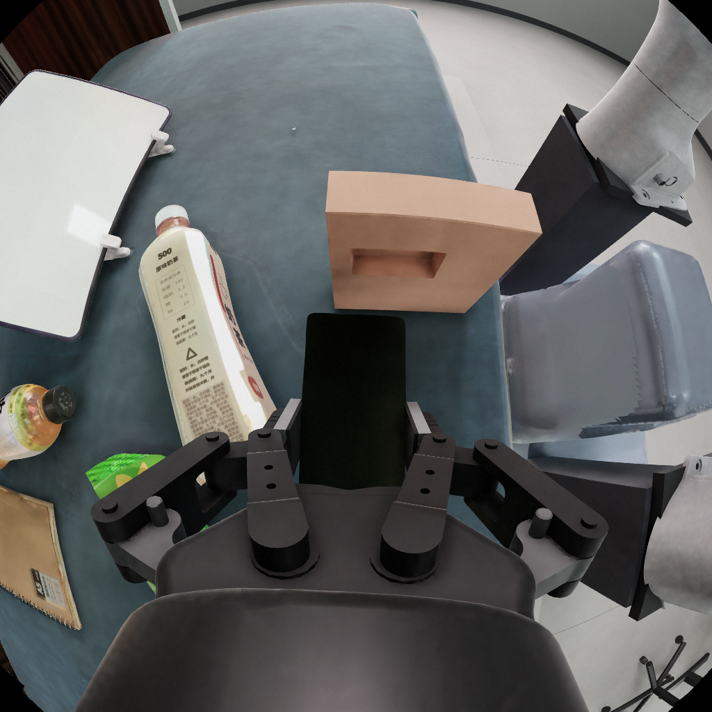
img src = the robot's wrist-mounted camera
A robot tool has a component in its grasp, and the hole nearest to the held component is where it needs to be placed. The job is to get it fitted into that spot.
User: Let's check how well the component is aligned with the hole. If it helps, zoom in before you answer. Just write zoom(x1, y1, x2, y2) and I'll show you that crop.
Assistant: zoom(190, 220, 520, 550)
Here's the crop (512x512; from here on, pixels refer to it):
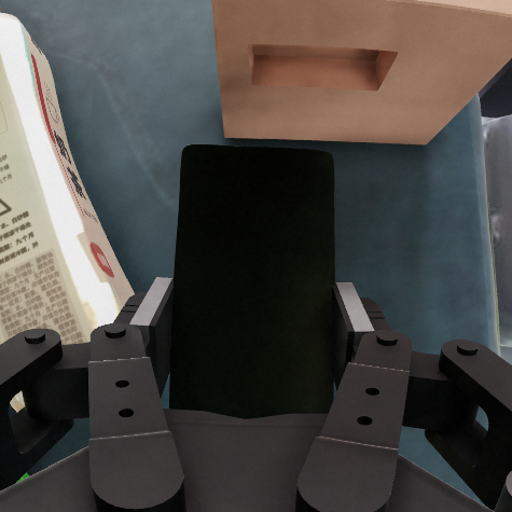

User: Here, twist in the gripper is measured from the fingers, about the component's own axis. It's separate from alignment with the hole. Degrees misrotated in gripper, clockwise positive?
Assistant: +4.7°

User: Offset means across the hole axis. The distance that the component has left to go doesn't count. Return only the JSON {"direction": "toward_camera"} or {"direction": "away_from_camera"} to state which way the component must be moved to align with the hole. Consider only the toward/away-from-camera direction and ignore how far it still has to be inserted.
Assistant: {"direction": "toward_camera"}

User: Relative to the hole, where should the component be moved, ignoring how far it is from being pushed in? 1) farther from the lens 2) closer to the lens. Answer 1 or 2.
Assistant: 2

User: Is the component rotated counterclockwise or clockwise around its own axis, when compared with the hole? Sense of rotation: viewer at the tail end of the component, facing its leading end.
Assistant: clockwise

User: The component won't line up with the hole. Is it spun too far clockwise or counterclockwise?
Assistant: It's spun 2.9° too far clockwise.

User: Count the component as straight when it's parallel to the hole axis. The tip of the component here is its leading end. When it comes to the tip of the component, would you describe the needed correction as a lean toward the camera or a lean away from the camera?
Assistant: Toward

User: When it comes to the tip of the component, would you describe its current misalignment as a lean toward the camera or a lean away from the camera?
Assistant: Away

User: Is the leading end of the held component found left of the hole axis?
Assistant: yes

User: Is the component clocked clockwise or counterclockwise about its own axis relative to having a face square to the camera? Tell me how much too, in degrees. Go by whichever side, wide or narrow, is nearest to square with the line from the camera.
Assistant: clockwise, 3.8°

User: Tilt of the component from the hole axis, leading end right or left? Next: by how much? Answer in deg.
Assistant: right, 0.5°

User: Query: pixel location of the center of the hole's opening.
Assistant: [318, 68]

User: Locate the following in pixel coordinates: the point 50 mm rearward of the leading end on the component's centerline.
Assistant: [251, 309]

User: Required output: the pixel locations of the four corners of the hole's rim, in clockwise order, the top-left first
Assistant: [247, 43], [399, 51], [377, 91], [247, 85]

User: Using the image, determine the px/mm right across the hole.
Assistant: 2.8

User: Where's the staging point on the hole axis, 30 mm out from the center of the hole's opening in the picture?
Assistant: [321, 148]

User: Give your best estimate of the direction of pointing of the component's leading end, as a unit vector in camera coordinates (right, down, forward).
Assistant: [0.03, -0.97, 0.25]

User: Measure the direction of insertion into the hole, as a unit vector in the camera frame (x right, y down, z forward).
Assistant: [0.02, -0.98, 0.21]

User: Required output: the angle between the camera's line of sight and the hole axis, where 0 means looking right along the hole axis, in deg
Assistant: 61.8°

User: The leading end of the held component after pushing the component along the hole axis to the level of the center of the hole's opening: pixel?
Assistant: [257, 75]

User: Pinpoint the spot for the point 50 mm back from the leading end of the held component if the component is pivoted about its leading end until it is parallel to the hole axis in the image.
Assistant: [253, 309]
